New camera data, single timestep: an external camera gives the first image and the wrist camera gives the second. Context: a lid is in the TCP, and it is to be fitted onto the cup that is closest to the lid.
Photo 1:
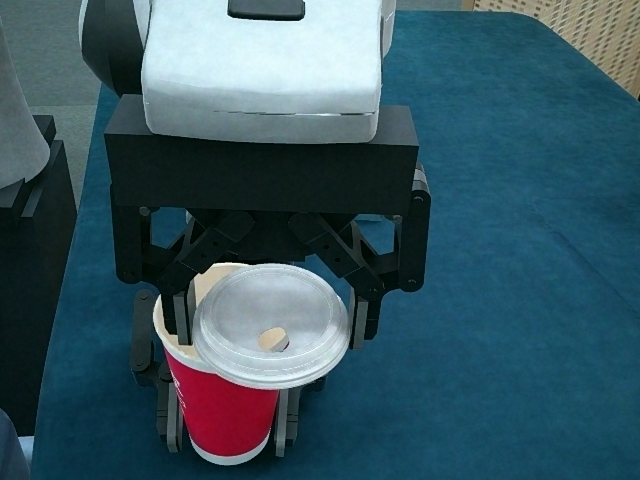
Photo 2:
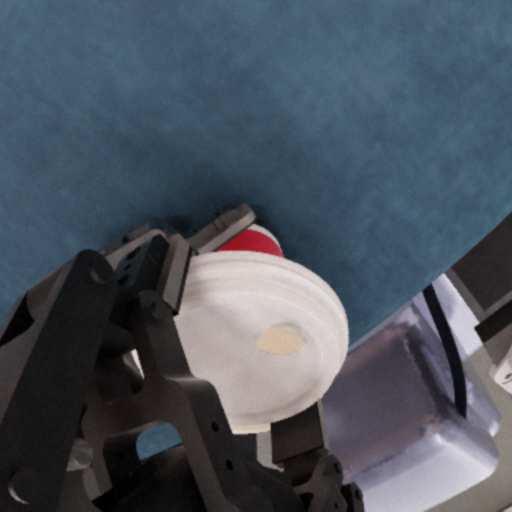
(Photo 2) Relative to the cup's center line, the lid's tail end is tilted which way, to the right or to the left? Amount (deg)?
0°

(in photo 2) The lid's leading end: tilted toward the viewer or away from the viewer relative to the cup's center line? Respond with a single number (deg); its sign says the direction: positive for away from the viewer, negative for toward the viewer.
-1

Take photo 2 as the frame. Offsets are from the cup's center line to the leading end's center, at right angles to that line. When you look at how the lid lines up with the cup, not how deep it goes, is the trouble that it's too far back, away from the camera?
No

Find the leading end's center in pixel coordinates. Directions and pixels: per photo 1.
(271, 327)

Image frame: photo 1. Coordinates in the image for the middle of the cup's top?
(227, 308)

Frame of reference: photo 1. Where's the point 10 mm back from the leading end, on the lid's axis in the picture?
(272, 313)

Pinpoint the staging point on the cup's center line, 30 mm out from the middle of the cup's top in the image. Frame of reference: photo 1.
(226, 267)

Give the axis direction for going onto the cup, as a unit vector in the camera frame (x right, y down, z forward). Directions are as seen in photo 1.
[-0.07, 0.78, 0.62]

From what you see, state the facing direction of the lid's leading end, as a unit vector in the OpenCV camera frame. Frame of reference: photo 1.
[-0.05, 0.79, 0.61]

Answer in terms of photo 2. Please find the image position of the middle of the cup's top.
(238, 385)

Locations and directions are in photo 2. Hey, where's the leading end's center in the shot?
(238, 343)

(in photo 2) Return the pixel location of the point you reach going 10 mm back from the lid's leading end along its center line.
(237, 362)

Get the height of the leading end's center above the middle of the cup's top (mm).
5

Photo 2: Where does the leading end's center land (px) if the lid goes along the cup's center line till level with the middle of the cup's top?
(238, 334)

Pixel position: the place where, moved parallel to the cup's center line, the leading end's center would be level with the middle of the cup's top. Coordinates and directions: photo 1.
(271, 334)
